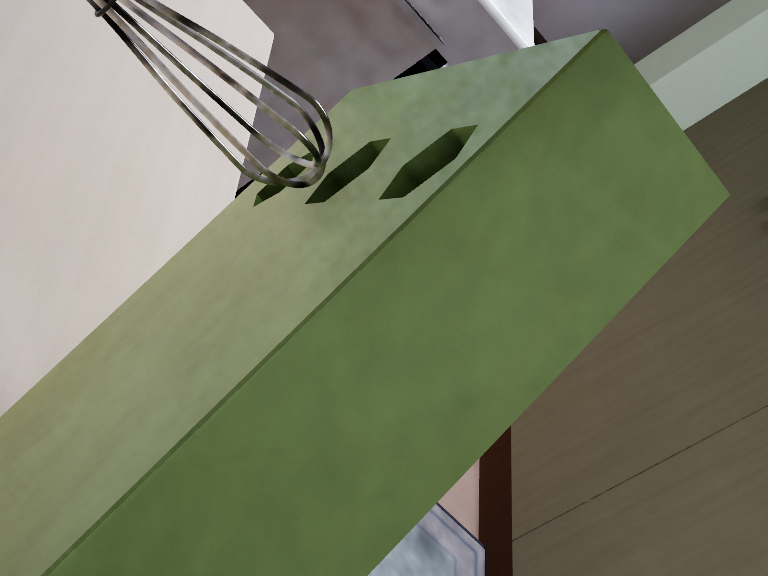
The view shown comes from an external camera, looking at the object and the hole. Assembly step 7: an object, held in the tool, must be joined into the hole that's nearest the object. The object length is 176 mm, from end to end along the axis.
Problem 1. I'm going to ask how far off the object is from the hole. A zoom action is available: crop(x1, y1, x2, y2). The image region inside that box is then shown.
crop(120, 0, 540, 420)
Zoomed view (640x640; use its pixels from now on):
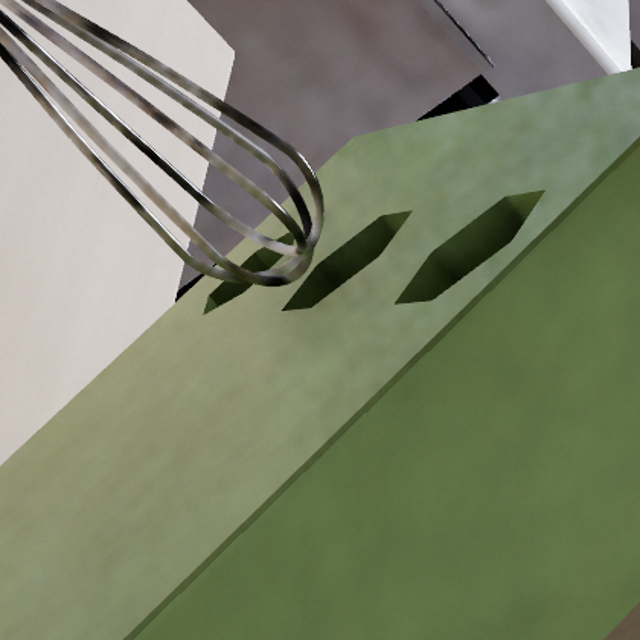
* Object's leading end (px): (310, 264)
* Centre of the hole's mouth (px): (346, 260)
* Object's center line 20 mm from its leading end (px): (181, 156)
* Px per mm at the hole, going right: 8.5
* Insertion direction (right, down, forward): [0.62, 0.73, 0.28]
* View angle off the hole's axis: 78°
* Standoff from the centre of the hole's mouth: 2.6 mm
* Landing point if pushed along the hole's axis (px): (324, 280)
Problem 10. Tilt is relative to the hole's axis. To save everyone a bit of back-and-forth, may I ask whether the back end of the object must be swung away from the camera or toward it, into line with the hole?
Away
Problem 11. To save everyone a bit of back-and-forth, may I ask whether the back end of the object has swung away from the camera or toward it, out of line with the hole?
Toward
